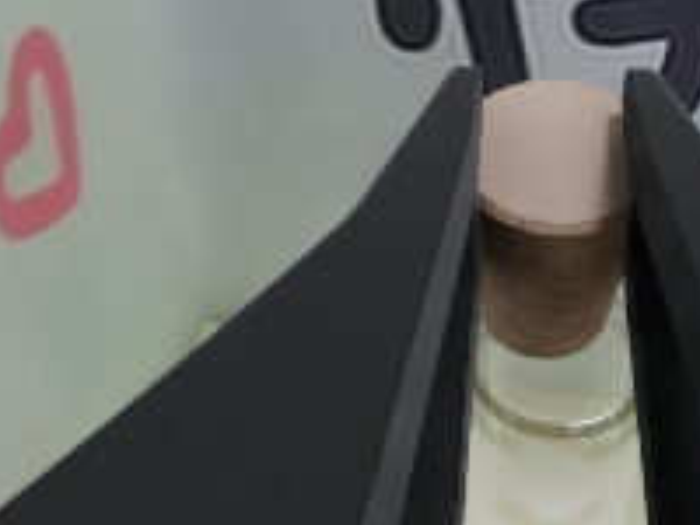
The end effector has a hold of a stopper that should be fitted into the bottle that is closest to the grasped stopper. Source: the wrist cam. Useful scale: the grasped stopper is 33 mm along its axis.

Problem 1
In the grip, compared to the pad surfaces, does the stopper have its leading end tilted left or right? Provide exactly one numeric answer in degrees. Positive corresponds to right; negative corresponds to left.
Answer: -2.4
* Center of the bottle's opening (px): (561, 352)
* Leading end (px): (543, 308)
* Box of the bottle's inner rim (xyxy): [483, 291, 638, 417]
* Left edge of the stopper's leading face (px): (478, 303)
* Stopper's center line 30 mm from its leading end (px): (556, 167)
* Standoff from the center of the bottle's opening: 13.6 mm
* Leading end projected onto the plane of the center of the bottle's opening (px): (540, 359)
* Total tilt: 1.8°
